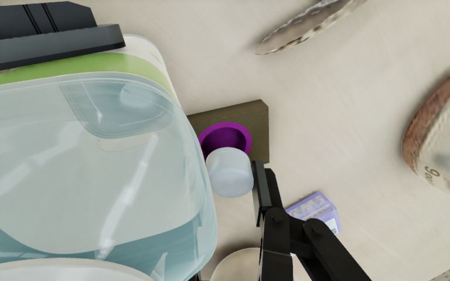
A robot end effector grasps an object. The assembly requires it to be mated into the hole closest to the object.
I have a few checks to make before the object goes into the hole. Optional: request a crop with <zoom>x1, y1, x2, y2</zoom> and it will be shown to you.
<zoom>190, 100, 290, 200</zoom>
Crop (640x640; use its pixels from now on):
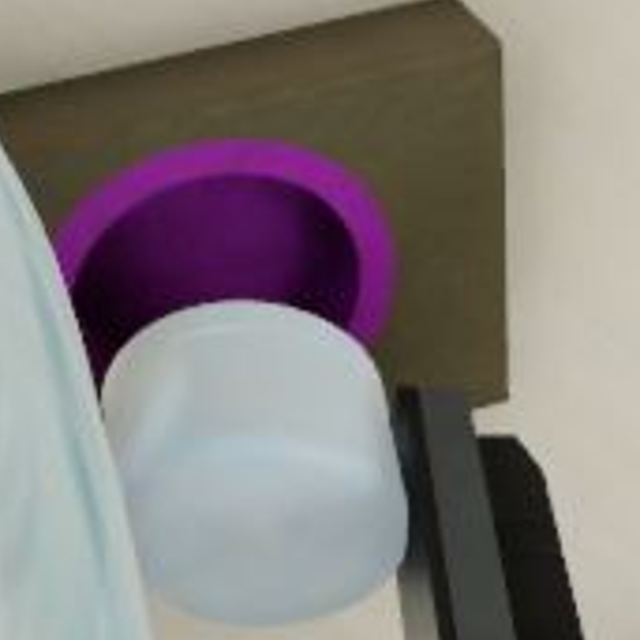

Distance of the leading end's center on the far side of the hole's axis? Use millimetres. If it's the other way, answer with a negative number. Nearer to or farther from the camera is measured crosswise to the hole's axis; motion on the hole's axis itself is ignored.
6

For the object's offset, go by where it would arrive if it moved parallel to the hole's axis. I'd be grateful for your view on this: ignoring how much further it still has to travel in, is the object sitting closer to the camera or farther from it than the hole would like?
farther

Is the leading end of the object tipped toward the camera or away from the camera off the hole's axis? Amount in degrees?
toward, 3°
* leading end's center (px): (243, 403)
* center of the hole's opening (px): (218, 301)
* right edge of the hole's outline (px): (356, 247)
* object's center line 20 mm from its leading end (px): (241, 545)
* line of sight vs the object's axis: 47°
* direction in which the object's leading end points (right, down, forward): [0.02, -0.65, 0.76]
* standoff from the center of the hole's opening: 12 mm
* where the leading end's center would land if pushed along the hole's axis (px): (219, 340)
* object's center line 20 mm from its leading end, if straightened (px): (288, 524)
